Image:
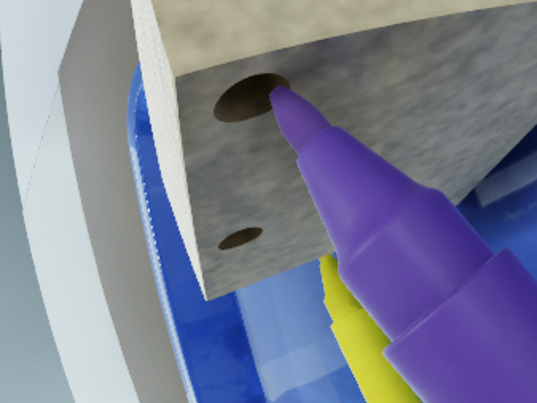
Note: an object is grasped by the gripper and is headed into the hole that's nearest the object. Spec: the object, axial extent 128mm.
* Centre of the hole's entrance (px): (252, 98)
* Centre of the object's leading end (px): (274, 88)
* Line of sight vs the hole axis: 61°

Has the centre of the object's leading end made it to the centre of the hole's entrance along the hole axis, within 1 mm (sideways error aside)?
Yes
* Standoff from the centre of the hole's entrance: 0.2 mm
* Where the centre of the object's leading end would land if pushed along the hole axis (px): (273, 86)
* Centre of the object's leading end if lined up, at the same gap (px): (252, 100)

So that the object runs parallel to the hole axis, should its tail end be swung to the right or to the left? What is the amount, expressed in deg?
Left, 14°

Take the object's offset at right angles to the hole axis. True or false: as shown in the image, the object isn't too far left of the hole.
True
